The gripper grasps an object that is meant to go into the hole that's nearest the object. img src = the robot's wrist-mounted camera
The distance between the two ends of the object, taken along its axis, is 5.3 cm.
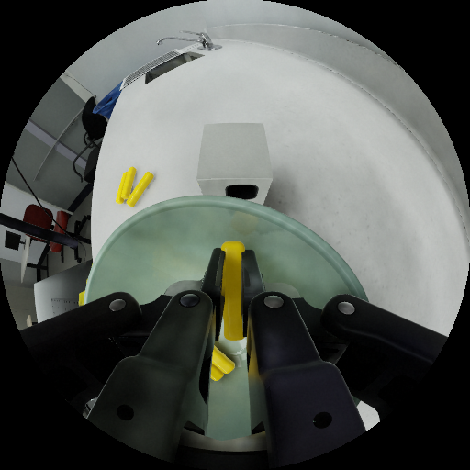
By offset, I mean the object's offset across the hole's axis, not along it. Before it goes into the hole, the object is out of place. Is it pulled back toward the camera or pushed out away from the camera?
Pulled back
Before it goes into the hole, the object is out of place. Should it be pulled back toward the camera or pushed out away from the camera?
Pushed out
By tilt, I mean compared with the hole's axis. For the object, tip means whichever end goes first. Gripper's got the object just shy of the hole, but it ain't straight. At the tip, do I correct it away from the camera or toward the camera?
Away
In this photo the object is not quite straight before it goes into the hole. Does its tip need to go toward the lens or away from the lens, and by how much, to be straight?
Away from the lens, 10°
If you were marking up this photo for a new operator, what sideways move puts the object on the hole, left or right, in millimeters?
Right, 5.3 mm
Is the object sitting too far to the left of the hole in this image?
Yes
